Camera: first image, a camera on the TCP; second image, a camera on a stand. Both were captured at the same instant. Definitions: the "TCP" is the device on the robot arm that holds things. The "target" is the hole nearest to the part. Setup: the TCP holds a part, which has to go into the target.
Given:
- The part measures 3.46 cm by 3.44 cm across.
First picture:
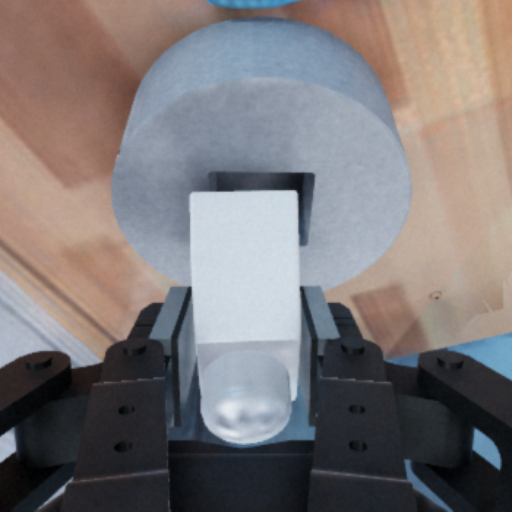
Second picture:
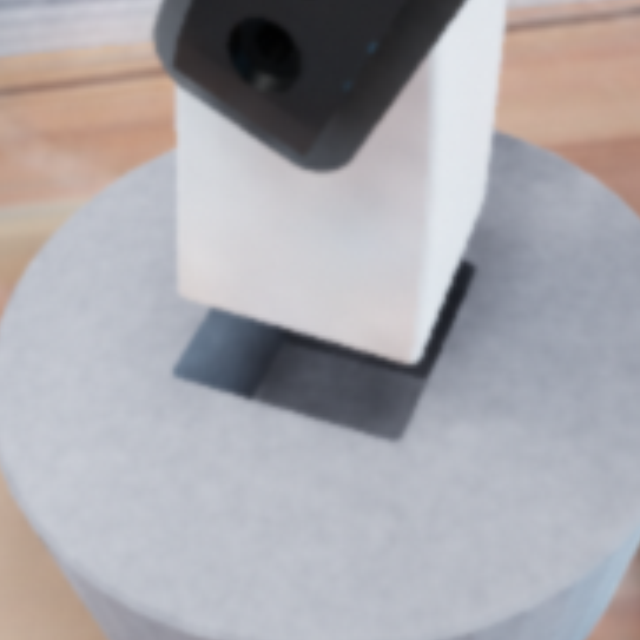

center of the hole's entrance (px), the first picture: (260, 211)
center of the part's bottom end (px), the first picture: (245, 231)
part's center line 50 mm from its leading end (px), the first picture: (244, 351)
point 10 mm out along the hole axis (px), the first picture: (261, 231)
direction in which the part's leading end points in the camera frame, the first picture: [0.00, -0.63, 0.78]
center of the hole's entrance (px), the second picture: (326, 318)
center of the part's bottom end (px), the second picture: (335, 245)
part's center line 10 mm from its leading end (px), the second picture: (339, 191)
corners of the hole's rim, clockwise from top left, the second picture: (267, 218), (478, 264), (400, 444), (168, 375)
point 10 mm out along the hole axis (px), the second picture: (323, 269)
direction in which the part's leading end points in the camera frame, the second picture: [0.03, 0.53, 0.85]
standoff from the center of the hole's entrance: 9.6 mm
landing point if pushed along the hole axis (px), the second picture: (338, 293)
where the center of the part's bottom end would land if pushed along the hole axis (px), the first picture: (245, 211)

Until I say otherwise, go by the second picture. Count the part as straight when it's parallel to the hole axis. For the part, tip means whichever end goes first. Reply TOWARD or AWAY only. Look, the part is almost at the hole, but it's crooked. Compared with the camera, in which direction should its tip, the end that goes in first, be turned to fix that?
TOWARD

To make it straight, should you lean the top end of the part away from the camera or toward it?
away

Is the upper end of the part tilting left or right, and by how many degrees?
Right, 5 degrees

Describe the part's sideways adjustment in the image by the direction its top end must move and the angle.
Left, 5°

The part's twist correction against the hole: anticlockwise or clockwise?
The twist correction is clockwise.

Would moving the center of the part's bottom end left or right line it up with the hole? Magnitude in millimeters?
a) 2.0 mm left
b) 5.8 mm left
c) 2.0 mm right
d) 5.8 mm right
a

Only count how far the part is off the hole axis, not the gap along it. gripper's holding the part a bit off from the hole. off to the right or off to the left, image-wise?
to the right

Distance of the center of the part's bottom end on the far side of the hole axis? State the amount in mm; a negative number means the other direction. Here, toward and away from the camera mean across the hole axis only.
5.0

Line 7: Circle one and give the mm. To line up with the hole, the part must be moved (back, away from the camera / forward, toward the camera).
Forward, toward the camera, 5.0 mm
